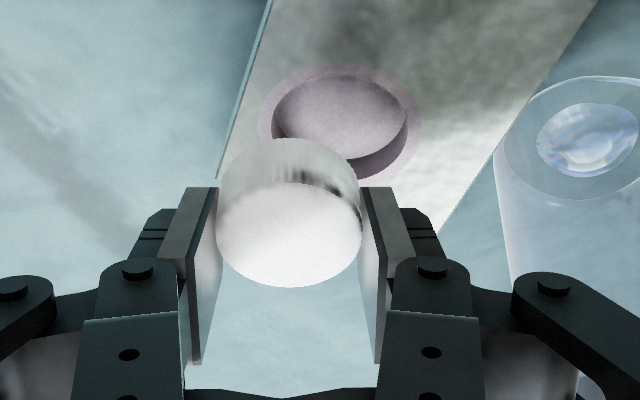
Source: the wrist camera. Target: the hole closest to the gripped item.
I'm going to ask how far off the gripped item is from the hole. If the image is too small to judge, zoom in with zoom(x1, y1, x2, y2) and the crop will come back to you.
zoom(110, 0, 480, 370)
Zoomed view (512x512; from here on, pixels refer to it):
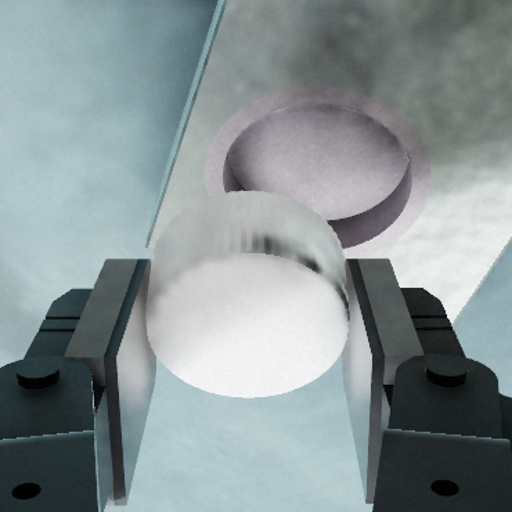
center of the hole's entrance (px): (317,182)
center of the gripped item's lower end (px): (249,264)
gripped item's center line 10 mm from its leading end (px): (248,305)
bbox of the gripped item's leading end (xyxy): [153, 185, 345, 332]
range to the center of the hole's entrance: 18.9 cm
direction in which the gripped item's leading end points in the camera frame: [-0.02, -0.66, 0.75]
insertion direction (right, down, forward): [0.05, -0.70, 0.71]
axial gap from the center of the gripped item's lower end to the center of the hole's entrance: 30.1 mm
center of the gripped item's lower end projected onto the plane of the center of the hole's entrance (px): (261,152)

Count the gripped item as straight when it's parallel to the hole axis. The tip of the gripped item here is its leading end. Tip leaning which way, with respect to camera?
Away from the camera.

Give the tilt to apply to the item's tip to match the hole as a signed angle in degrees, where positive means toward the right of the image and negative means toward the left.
+4°

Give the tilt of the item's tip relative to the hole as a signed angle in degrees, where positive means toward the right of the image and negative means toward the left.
-4°

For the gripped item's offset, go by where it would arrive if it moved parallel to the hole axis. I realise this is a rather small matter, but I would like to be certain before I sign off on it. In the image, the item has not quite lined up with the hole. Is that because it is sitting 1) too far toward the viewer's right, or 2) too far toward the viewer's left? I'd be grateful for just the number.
2

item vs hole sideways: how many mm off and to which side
10.9 mm, left

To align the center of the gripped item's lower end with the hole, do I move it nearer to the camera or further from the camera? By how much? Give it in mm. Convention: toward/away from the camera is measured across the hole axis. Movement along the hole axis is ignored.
further, 6.0 mm

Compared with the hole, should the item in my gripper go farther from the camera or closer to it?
It should go farther from the camera.
